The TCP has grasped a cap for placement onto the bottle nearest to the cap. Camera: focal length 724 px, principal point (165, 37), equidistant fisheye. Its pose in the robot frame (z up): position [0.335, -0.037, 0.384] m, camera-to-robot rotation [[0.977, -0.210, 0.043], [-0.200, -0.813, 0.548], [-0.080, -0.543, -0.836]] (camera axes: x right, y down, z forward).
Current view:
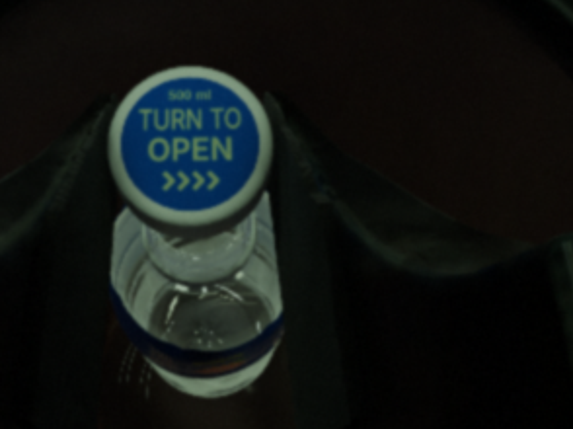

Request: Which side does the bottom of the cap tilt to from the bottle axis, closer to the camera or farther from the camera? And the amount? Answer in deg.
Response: 10.0 degrees farther
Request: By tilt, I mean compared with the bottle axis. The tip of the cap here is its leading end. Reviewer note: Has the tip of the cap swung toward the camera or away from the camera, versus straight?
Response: The tip has swung 10.0° away from the camera.
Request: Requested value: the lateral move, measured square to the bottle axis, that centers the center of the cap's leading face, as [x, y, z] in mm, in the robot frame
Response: [0.0, 2.3, 0.0]
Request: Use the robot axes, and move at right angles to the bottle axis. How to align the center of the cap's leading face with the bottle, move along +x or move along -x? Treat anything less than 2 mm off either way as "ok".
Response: ok
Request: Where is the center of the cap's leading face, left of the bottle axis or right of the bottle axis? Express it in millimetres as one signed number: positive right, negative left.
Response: 0.3
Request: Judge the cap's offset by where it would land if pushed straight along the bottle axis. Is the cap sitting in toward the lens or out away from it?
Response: in
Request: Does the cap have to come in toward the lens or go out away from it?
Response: out
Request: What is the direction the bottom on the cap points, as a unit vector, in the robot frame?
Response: [0.02, 0.17, -0.98]
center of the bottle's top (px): (196, 210)
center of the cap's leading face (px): (191, 161)
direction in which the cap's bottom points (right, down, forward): [0.06, 0.39, 0.92]
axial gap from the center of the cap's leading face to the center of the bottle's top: 35.7 mm
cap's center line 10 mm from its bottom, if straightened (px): (189, 140)
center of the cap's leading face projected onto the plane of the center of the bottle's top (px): (198, 219)
